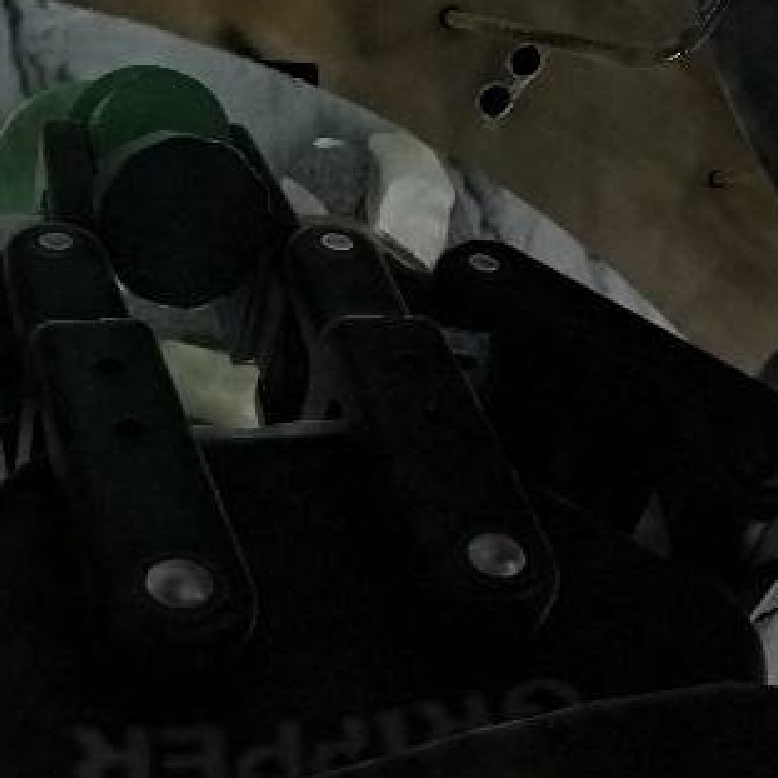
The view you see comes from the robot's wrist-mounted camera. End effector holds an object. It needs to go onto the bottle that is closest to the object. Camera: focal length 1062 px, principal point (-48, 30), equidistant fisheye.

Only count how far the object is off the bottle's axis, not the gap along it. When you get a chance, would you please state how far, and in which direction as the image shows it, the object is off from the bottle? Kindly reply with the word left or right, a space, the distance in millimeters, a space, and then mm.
left 1.5 mm

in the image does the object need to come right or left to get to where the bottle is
right

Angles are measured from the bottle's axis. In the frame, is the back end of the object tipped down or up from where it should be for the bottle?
down

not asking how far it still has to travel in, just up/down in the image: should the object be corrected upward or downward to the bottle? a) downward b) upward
b

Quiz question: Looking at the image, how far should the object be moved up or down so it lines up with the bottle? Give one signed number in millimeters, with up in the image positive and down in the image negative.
+11.3 mm
